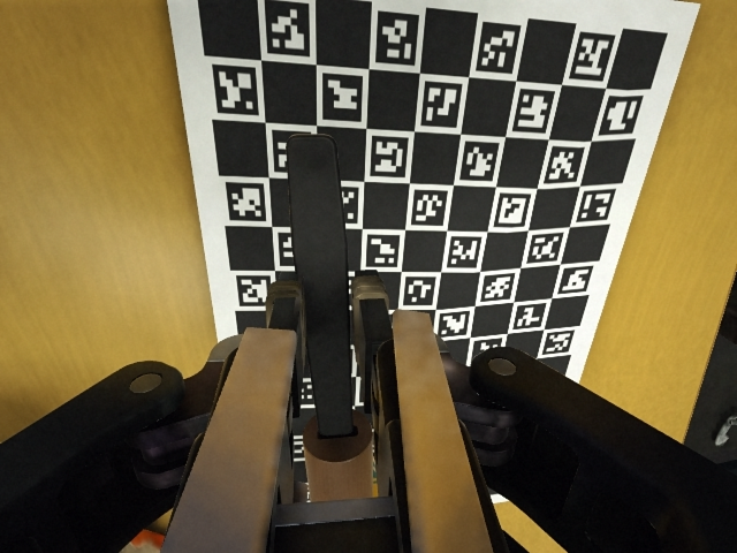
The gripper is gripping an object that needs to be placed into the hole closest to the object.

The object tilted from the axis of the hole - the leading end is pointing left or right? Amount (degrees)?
Right, 1 deg

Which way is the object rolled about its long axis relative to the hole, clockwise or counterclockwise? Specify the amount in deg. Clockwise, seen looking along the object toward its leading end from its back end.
0 deg

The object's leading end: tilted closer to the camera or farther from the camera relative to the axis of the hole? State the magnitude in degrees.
Closer, 1 deg

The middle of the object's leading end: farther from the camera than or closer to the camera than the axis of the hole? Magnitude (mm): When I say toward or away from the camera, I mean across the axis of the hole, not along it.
Closer, 2.8 mm

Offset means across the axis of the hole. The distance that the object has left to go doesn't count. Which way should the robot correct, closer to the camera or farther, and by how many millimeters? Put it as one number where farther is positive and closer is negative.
+2.8 mm
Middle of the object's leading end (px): (336, 432)
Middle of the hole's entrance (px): (337, 432)
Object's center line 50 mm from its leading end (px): (327, 317)
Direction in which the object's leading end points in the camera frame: [0.02, 0.89, 0.46]
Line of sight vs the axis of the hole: 42 deg
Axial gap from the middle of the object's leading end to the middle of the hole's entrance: 3.1 mm
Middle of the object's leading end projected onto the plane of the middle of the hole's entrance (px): (337, 438)
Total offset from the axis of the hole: 2.8 mm
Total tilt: 1 deg
